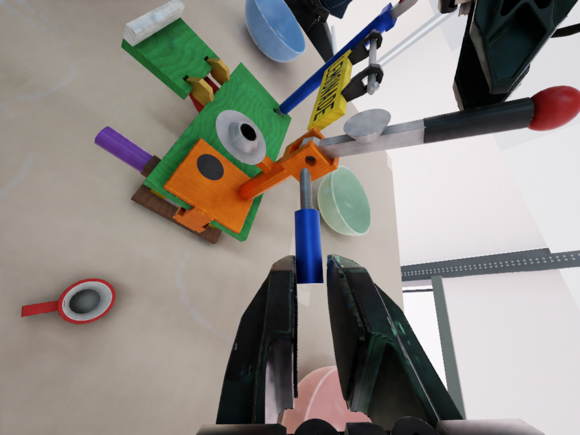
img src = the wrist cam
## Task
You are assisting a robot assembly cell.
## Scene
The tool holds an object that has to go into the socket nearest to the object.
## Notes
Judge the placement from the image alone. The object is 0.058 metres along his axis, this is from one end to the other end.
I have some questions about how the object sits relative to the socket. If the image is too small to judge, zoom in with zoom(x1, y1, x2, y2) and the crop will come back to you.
zoom(250, 110, 380, 240)
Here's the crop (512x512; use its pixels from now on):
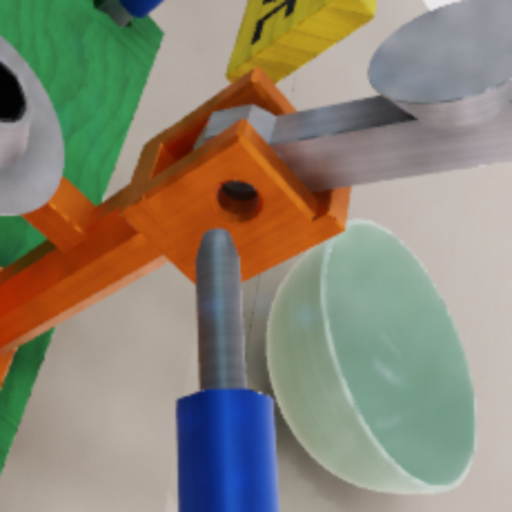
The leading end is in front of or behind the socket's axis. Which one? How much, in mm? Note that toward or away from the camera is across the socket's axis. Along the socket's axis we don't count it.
in front, 8.1 mm
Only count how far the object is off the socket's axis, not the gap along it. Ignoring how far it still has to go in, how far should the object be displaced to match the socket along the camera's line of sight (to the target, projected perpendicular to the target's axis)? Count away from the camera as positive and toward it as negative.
+8.1 mm
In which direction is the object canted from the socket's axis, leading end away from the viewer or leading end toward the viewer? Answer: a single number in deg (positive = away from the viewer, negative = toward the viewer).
-14.9
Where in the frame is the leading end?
(216, 234)
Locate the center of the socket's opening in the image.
(236, 200)
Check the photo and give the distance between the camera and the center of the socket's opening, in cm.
13.8 cm
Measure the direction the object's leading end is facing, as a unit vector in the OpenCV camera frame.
[-0.02, -0.95, 0.31]
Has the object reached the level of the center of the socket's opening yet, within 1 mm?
no
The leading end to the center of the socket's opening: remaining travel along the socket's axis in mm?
16.5 mm
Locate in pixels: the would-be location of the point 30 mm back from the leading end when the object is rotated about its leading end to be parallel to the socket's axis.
(168, 410)
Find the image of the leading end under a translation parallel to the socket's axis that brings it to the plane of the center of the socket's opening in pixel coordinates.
(237, 156)
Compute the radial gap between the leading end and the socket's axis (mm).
8.3 mm
